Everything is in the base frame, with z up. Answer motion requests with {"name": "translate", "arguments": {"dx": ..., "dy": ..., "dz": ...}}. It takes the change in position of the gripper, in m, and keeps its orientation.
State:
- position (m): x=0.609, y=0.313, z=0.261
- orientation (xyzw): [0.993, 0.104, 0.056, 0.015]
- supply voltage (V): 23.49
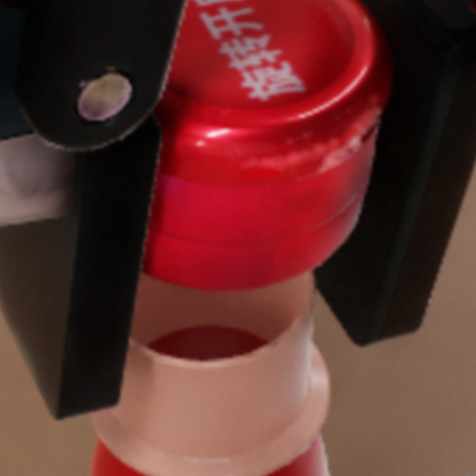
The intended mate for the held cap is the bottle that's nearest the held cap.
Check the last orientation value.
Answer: [0.993, 0.104, 0.056, 0.015]
